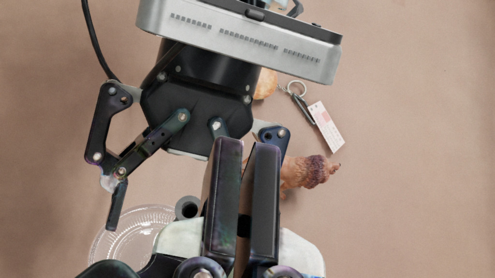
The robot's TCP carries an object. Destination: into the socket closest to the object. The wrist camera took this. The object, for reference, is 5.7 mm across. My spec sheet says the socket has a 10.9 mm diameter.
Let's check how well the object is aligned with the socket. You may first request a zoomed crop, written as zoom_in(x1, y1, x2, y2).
zoom_in(150, 178, 250, 278)
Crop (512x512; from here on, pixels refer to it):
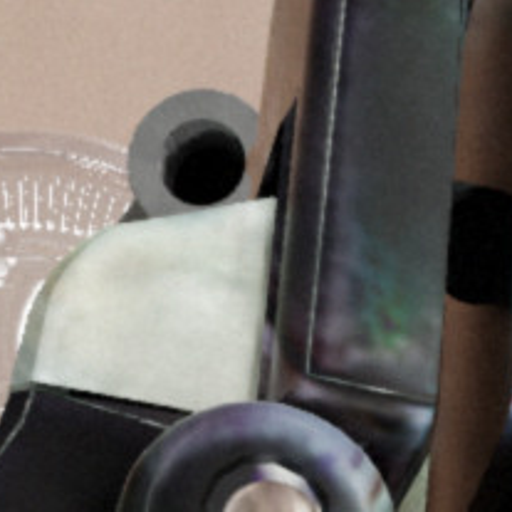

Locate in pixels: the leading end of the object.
[271, 163]

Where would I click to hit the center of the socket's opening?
[201, 162]

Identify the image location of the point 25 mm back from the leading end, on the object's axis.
[284, 169]

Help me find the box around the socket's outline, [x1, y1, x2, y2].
[158, 118, 245, 205]

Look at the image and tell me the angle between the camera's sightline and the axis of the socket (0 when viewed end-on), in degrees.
6

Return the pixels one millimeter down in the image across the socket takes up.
8.0

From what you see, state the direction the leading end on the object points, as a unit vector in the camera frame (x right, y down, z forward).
[-0.14, 0.11, 0.98]

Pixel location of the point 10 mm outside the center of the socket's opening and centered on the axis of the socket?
[197, 153]

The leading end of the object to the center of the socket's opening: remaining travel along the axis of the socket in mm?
Unclear when looking along the axis: about 17 to 53 mm. A side view would help.

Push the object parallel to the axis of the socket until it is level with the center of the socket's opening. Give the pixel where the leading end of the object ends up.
[276, 188]

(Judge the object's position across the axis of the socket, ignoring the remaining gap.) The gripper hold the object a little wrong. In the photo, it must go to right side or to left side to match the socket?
Left side

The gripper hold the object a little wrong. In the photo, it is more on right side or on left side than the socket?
Right side

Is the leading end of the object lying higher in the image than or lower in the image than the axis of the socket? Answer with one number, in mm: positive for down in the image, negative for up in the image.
3.2

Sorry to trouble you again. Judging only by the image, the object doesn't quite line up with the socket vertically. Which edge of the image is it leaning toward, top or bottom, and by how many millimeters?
Bottom, 3.2 mm

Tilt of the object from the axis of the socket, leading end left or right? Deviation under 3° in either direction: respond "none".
Left

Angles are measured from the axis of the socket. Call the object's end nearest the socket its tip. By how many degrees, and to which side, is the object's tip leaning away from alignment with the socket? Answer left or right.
5 degrees, left

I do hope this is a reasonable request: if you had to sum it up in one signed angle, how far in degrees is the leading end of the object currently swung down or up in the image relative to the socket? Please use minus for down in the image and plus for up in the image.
+7°
